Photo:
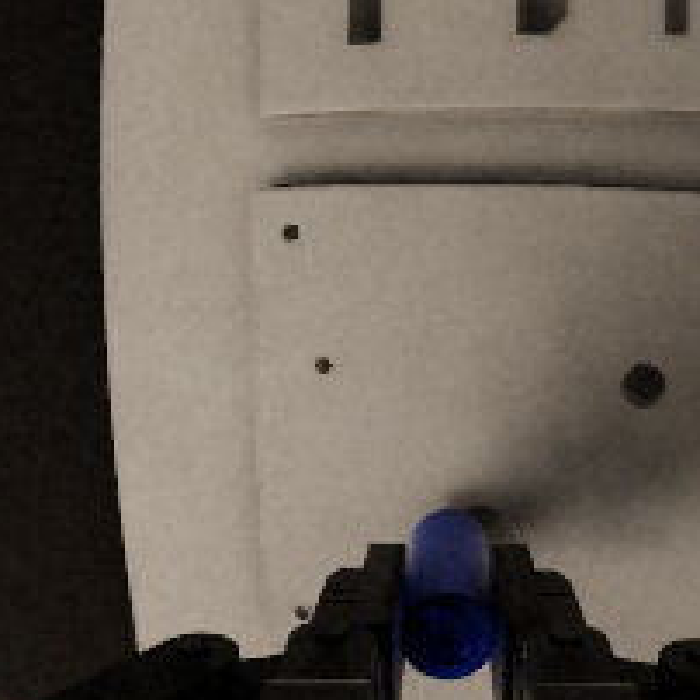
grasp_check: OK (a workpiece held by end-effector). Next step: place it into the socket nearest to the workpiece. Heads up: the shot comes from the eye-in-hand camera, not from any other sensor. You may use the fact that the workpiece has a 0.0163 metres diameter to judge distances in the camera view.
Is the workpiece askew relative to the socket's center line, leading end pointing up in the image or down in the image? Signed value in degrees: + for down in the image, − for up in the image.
2
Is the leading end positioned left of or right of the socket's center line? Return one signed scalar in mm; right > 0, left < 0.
-7.2
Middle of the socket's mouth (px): [483, 544]
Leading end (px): [448, 543]
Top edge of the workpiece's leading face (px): [448, 508]
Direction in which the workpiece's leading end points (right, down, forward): [0.00, -0.24, 0.97]
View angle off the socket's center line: 25°
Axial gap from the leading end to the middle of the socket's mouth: 2.9 mm
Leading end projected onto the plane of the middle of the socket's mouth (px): [452, 539]
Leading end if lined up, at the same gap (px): [480, 548]
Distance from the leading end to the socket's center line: 7.2 mm
